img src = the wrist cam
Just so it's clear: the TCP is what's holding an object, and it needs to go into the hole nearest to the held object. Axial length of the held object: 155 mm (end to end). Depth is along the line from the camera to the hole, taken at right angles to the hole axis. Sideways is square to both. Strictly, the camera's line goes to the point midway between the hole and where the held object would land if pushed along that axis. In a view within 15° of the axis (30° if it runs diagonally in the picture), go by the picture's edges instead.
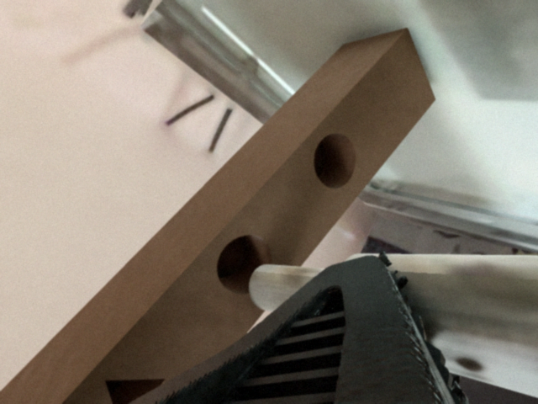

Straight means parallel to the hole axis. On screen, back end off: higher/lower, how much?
Higher, 14°

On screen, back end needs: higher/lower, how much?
Lower, 14°

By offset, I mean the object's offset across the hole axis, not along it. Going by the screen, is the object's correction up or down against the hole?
The correction is up on the screen.

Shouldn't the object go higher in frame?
Yes

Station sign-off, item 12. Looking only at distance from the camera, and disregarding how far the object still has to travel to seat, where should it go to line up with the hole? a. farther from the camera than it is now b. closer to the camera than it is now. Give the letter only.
b

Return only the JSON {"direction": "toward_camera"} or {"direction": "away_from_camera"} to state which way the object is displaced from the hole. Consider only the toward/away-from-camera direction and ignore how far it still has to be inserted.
{"direction": "away_from_camera"}
